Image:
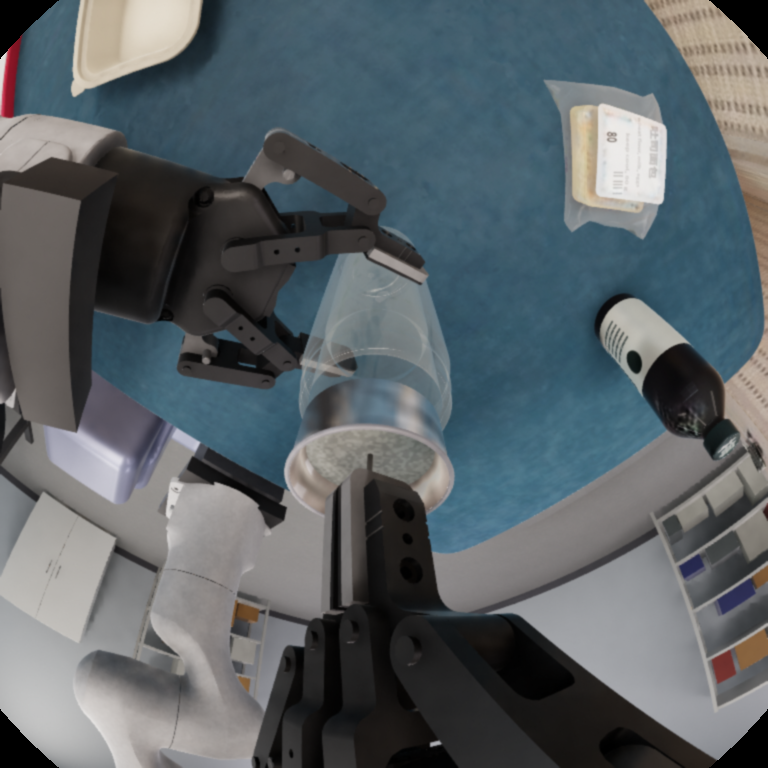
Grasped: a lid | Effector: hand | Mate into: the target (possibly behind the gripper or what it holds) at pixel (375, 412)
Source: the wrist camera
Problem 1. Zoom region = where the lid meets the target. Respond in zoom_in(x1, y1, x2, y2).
zoom_in(240, 250, 490, 500)
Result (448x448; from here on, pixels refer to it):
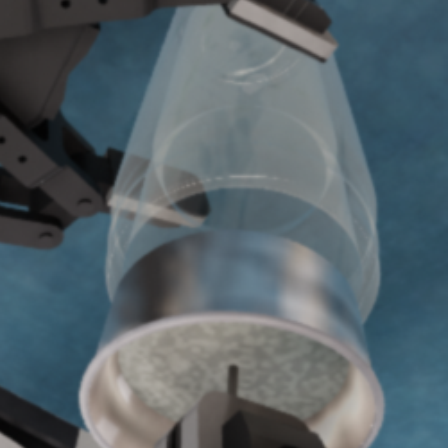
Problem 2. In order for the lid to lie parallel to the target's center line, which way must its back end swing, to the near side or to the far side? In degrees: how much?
0°
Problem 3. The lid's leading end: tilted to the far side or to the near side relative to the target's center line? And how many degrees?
0°
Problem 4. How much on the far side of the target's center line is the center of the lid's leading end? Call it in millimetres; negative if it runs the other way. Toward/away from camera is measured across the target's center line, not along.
-7.9
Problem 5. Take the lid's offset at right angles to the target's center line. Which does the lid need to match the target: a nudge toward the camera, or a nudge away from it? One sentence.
It needs a nudge away from the camera.
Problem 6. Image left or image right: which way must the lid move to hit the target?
Image right
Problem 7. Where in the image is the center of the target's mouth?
x=242, y=290
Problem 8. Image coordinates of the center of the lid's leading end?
x=235, y=329
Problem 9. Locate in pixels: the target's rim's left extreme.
x=121, y=285
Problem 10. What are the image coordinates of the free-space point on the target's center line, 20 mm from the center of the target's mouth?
x=240, y=358
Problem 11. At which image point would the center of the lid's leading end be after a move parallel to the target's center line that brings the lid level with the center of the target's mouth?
x=237, y=263
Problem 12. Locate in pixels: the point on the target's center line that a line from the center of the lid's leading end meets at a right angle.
x=240, y=357
